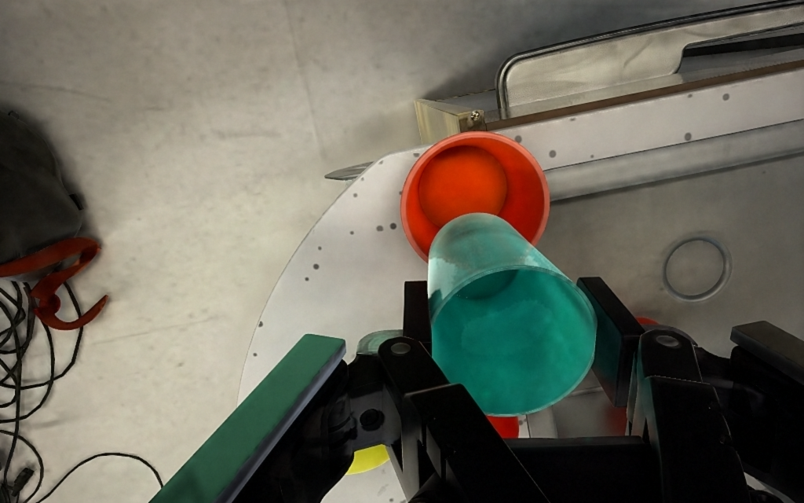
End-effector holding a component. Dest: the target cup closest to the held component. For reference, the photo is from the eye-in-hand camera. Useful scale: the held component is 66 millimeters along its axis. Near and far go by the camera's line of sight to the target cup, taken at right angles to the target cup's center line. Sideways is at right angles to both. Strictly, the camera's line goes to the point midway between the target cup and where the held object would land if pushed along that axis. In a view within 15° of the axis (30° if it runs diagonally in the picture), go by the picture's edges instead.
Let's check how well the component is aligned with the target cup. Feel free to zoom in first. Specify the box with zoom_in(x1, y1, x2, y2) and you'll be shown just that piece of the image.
zoom_in(310, 20, 710, 420)
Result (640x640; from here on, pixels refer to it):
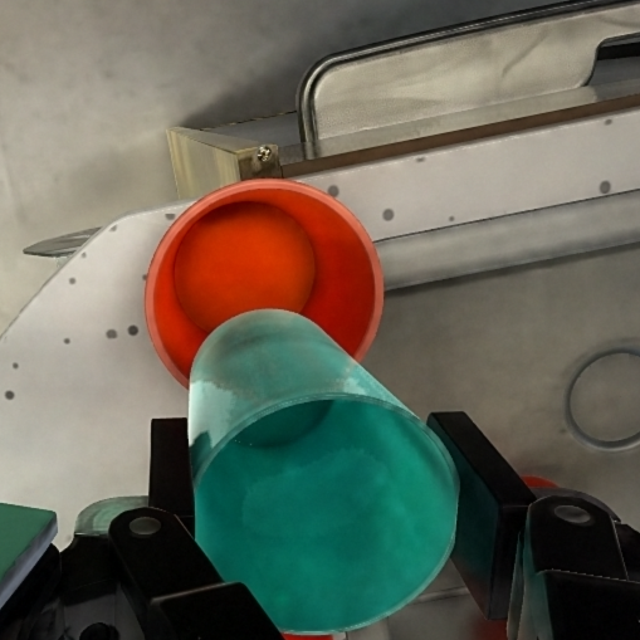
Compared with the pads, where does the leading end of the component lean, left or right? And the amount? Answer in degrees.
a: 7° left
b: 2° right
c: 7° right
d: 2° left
d
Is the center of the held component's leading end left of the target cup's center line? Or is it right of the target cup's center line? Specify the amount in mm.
10 mm left
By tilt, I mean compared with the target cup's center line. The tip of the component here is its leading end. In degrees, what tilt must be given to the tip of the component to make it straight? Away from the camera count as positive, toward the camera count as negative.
+4°
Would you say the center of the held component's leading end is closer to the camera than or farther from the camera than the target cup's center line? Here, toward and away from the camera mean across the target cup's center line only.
Farther
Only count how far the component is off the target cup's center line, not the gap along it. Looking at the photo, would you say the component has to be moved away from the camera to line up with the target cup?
No
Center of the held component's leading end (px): (264,379)
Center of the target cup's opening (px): (264,301)
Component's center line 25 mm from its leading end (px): (282,422)
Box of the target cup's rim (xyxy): [153, 188, 375, 406]
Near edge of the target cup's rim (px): (208,205)
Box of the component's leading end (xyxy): [189, 307, 340, 446]
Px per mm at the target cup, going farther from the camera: 4.0
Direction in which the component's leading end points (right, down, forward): [-0.03, -0.37, 0.93]
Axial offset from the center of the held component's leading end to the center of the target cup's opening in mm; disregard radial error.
Unclear when looking along the axis: about 0 to 13 mm. A side view would help.
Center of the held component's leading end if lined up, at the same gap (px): (267,305)
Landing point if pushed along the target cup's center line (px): (262,374)
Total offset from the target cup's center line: 18 mm
